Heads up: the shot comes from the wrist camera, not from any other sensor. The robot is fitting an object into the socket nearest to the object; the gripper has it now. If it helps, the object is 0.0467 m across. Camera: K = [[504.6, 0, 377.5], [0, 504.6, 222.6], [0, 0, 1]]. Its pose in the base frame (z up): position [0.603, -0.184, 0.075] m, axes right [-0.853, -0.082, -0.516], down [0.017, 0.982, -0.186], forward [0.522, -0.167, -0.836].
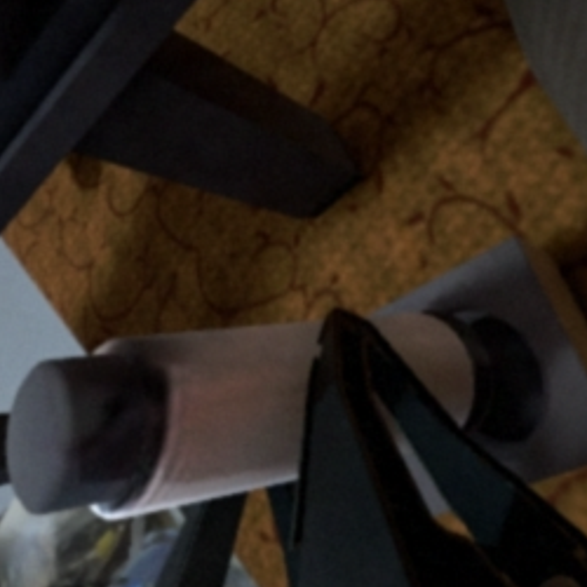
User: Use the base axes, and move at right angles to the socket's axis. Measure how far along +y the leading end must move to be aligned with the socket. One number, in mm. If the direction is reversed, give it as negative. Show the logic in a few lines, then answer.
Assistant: Move down in the image ≈ 4.6 mm, along [-0.30, 0.95, 0.00]
Move farther from the camera ≈ -13.6 mm, along [0.95, 0.30, 0.00]
y: 4.6 × 0.95 + -13.6 × 0.3 = 0.3 mm
=> 0.3

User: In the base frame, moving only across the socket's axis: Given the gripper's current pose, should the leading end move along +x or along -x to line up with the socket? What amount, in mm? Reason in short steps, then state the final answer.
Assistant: Move down in the image ≈ 4.6 mm, along [-0.30, 0.95, 0.00]
Move farther from the camera ≈ -13.6 mm, along [0.95, 0.30, 0.00]
x: 4.6 × -0.3 + -13.6 × 0.95 = -14.3 mm
=> 14.3 mm -x

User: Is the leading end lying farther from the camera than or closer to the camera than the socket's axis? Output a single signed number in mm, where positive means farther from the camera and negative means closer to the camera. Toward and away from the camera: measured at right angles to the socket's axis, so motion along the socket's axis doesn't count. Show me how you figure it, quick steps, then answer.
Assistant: Leading end at (430, 376), socket at (471, 383)
Gap along the axis ≈ 2.1 mm
Pushed straight in, it lands at (433, 376)
Its miss has a component of 35.8 px farther from the camera
Scale that way ≈ 2.62 px/mm
Offset = 35.8 / 2.62 = 13.7 mm
=> 13.7

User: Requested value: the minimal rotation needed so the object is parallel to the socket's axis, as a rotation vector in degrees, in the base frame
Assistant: [1, -4, 0]

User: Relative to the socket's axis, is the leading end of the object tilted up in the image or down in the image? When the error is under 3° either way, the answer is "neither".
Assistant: neither

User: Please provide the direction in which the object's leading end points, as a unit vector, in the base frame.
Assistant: [-0.07, -0.02, -1.00]

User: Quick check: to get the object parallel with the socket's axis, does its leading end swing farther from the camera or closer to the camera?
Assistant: farther

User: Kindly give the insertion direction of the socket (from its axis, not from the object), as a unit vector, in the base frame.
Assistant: [0.00, 0.00, -1.00]

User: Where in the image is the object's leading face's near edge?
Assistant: (491, 364)

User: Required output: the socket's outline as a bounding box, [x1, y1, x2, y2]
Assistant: [408, 311, 543, 459]

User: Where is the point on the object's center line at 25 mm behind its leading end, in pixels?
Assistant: (391, 382)

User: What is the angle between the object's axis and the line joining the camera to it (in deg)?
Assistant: 30
